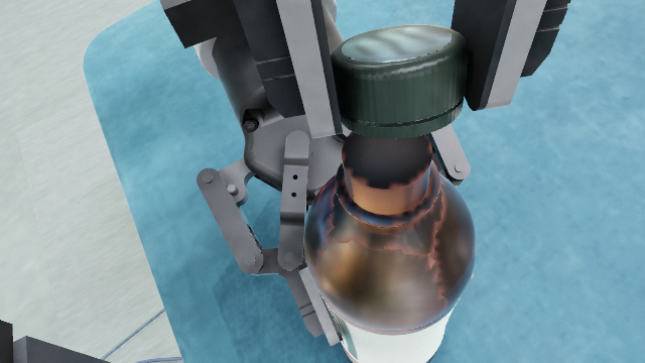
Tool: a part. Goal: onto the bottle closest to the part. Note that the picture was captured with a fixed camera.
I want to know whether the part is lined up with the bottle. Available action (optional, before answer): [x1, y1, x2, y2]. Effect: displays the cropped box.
[240, 0, 530, 290]
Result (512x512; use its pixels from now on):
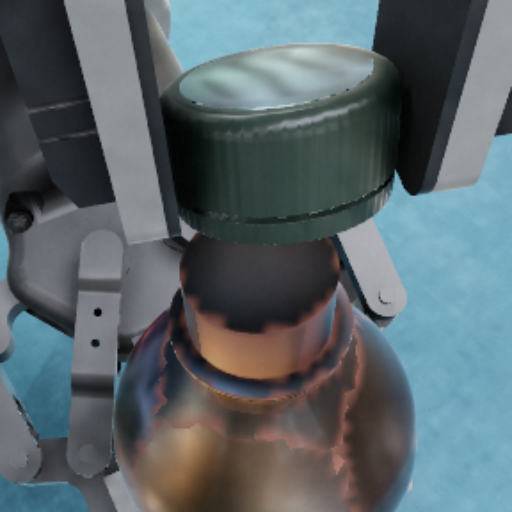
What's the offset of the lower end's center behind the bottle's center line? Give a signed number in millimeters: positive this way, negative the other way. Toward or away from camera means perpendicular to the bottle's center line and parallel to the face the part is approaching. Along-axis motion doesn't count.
-2
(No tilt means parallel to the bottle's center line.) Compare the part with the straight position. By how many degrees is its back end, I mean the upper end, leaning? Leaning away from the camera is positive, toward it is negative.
+20°
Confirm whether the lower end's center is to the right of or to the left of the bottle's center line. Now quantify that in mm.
3 mm right
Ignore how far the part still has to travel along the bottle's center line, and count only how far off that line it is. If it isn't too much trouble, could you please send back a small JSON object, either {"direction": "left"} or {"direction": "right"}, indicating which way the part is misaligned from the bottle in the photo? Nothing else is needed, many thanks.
{"direction": "right"}
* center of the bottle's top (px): (258, 266)
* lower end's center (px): (280, 191)
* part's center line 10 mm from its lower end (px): (276, 119)
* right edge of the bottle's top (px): (340, 266)
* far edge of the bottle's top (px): (259, 207)
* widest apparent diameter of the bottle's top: 161 px
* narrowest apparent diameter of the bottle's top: 125 px
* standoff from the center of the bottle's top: 19 mm
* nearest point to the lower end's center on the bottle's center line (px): (256, 180)
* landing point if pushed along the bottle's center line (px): (278, 278)
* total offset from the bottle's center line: 4 mm
